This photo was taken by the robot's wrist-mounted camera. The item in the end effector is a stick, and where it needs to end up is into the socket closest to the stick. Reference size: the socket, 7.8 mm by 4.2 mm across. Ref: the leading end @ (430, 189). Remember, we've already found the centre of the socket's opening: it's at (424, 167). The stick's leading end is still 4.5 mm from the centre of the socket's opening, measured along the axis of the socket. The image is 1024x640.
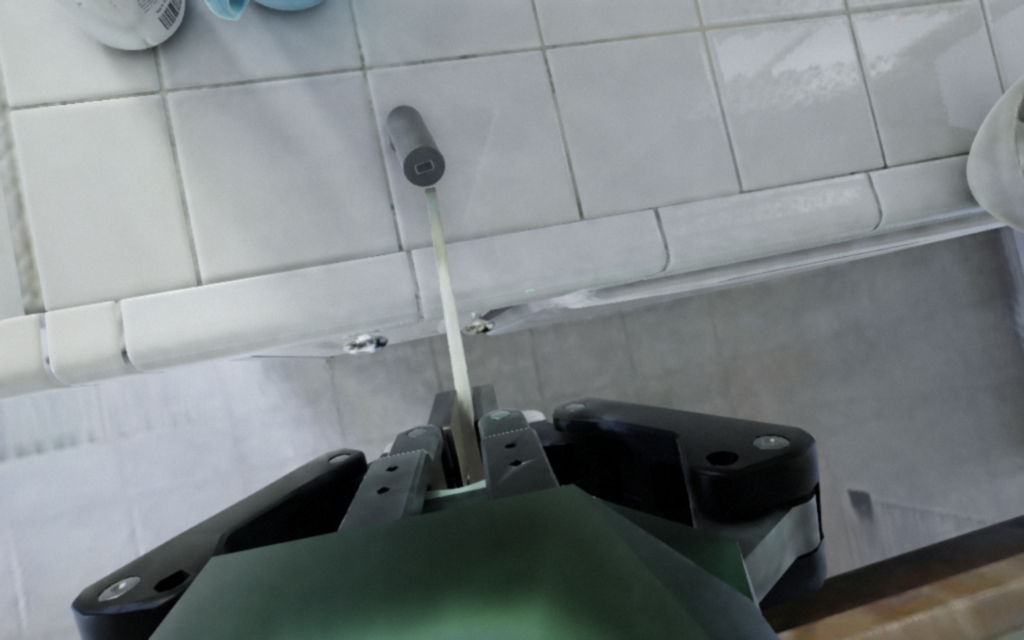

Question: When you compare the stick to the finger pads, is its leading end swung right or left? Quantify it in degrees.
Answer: Left, 0.8°
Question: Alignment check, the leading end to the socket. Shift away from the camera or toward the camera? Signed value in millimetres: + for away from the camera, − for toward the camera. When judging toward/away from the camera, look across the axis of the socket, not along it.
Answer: -9.1
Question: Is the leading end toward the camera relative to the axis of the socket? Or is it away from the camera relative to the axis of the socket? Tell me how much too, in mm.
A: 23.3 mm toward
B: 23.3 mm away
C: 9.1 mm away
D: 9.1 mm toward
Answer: C
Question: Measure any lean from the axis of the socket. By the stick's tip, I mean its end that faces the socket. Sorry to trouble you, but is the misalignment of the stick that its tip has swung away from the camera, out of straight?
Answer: No
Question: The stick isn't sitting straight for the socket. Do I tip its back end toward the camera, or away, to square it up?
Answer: Toward
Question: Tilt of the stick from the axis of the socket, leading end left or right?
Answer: Right
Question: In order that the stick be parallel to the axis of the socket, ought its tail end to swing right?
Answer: Yes
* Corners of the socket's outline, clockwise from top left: (415, 165), (431, 160), (433, 168), (418, 173)
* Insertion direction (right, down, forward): [-0.30, -0.60, 0.74]
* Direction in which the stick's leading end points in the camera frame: [-0.19, -0.72, 0.66]
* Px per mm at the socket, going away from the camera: 2.0
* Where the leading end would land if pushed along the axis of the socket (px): (428, 185)
